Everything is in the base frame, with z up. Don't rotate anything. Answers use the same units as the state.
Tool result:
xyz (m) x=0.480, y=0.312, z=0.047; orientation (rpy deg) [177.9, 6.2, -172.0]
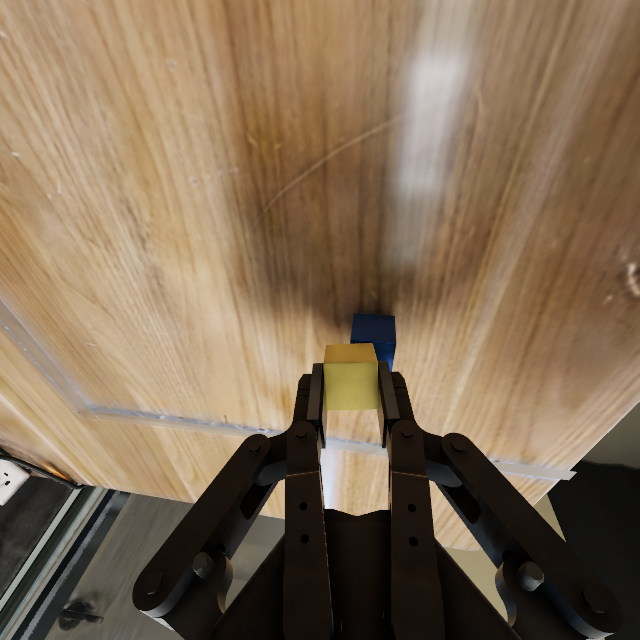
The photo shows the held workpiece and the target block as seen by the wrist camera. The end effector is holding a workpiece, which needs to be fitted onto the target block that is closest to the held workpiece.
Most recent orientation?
[177.9, 6.2, -172.0]
